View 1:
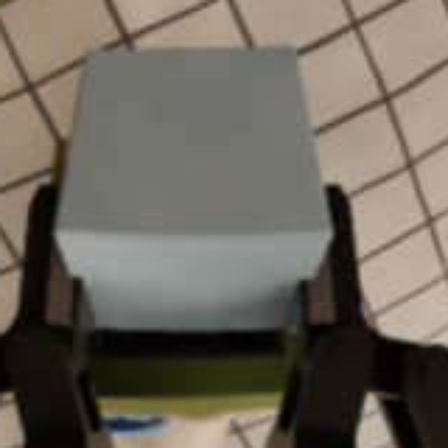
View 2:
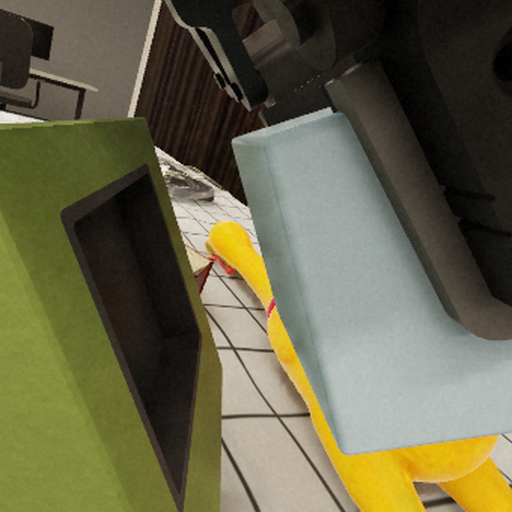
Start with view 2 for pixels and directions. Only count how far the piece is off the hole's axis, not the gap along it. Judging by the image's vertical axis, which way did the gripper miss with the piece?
Up

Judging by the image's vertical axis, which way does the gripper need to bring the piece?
Down

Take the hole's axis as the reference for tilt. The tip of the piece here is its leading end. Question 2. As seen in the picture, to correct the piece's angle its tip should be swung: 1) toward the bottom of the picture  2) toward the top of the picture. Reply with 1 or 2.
2

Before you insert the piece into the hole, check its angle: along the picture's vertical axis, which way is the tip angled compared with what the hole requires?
Down

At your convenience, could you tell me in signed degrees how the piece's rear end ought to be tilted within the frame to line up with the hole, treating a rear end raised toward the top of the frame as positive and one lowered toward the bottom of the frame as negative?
-3°

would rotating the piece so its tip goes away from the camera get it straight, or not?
yes
